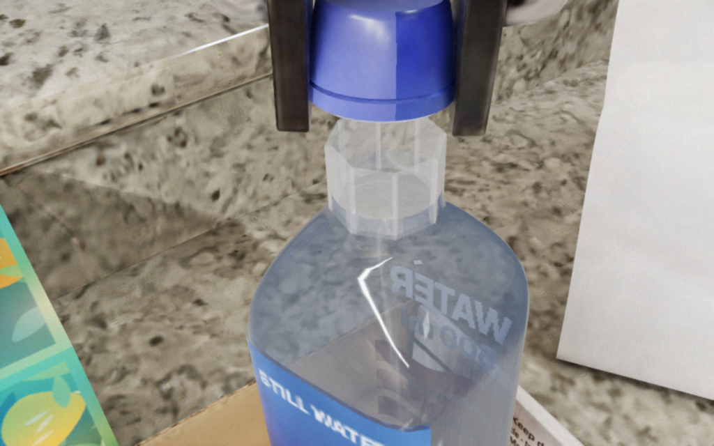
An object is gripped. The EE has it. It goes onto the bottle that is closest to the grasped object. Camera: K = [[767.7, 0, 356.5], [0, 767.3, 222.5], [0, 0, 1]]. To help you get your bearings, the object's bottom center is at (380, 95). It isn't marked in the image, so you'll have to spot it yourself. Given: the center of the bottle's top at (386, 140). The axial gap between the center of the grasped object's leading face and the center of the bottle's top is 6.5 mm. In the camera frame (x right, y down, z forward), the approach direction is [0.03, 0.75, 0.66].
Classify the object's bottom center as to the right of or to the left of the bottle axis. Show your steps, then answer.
Bottom at (380, 95), bottle at (386, 140)
Gap along the axis ≈ 6.5 mm
Pushed straight on, it lands at (380, 120)
Its miss has a component of 4.9 px left
Scale that way ≈ 4.63 px/mm
Offset = 4.9 / 4.63 = 1.1 mm
Answer: left
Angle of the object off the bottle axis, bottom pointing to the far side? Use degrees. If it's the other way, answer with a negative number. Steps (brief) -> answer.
If it were straight, the object would be seen about 58° from end-on
It's seen about 68° from end-on
Its tail end leans 68 - 58 = 10° to the far side, so its bottom points to the near side
Answer: -10
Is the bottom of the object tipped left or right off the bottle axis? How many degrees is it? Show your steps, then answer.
Bottom at (380, 95)
10 mm back along its center line: (381, 49)
If it were straight, that would be at (380, 53)
The difference has a component of 1.5 px right
At about 4.85 px/mm, that's 1.5 / 4.85 = 0.3 mm
Its tail end leans asin(0.3 / 10) = 2° that way, so its bottom points left
Answer: 2° left
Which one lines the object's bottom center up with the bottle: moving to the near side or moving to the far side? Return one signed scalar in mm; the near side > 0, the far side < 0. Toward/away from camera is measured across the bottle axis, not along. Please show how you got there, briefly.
Bottom at (380, 95), bottle at (386, 140)
Gap along the axis ≈ 6.5 mm
Pushed straight on, it lands at (380, 120)
Its miss has a component of 19.4 px to the far side
Scale that way ≈ 2.63 px/mm
Offset = 19.4 / 2.63 = 7.4 mm
Answer: 7.4
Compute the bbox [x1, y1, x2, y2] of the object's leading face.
[306, 69, 454, 125]
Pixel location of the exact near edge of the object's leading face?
(381, 125)
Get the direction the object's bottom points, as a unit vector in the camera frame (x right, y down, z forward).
[0.00, 0.85, 0.52]
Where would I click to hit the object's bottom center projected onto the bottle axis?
(385, 114)
